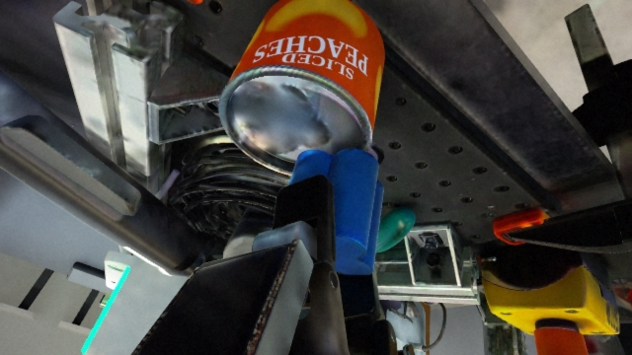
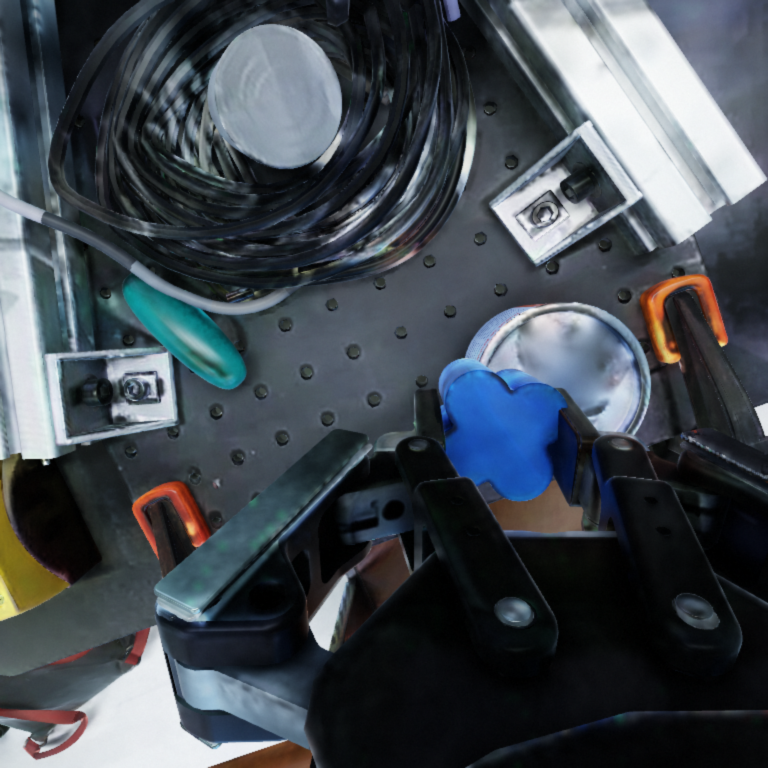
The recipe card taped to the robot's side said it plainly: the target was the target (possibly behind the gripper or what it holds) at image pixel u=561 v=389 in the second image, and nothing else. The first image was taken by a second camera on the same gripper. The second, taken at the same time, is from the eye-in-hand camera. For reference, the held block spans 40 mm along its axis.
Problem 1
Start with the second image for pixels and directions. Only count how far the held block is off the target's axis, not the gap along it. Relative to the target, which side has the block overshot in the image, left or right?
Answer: Left
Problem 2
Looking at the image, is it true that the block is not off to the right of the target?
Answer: Yes
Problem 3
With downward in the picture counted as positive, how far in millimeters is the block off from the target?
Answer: +8.3 mm
